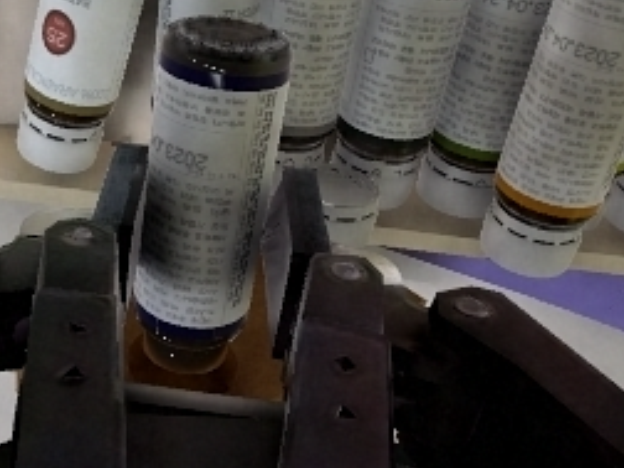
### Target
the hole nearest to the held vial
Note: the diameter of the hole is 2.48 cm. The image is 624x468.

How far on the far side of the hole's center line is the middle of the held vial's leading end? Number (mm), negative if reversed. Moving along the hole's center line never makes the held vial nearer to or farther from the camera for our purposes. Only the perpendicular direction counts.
-3.7
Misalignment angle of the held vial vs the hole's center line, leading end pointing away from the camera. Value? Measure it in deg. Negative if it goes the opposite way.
-5
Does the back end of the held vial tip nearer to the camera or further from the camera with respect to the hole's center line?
further
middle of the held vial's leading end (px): (184, 346)
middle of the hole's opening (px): (182, 361)
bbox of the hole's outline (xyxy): [127, 324, 238, 402]
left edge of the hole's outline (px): (127, 353)
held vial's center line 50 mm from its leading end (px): (214, 134)
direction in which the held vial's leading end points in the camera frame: [-0.10, 0.89, 0.45]
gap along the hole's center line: 7.9 mm
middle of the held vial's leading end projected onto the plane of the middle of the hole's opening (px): (180, 373)
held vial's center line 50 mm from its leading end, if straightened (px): (213, 145)
